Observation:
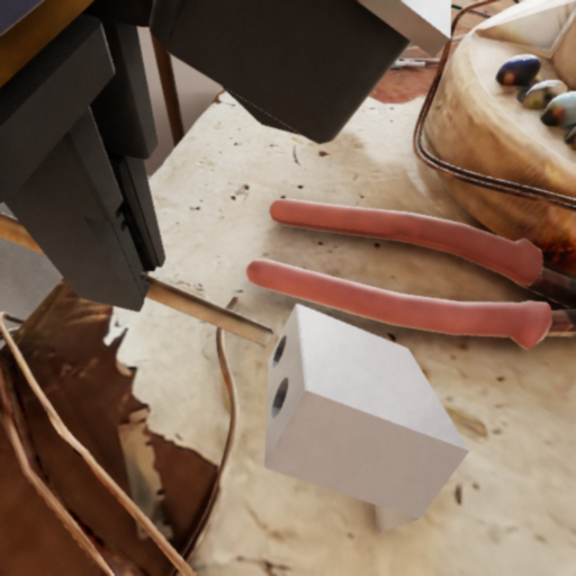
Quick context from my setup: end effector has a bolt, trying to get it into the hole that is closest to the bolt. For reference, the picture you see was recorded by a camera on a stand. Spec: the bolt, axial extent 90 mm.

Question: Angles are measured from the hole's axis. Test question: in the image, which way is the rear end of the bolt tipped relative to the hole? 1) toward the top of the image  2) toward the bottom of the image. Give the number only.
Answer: 1

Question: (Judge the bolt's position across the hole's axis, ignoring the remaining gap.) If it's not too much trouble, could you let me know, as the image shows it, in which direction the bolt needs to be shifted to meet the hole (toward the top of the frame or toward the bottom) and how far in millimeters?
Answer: Toward the bottom of the frame, 2.7 mm

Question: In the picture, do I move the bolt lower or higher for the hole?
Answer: Move it lower in the picture.

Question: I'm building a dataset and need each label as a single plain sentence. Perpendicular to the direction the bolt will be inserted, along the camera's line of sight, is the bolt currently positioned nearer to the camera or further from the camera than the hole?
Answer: It is positioned nearer to the camera.

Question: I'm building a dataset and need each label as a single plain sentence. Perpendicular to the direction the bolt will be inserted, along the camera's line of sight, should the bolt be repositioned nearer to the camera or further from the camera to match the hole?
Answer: It should be repositioned further from the camera.

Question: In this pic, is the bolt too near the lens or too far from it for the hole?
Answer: Too near

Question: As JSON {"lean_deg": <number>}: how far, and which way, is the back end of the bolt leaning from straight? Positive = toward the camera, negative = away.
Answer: {"lean_deg": 5}

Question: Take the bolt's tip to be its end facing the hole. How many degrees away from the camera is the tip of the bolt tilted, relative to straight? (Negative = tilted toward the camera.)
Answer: 5°

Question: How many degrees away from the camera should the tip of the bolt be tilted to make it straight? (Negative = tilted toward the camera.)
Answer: -5°
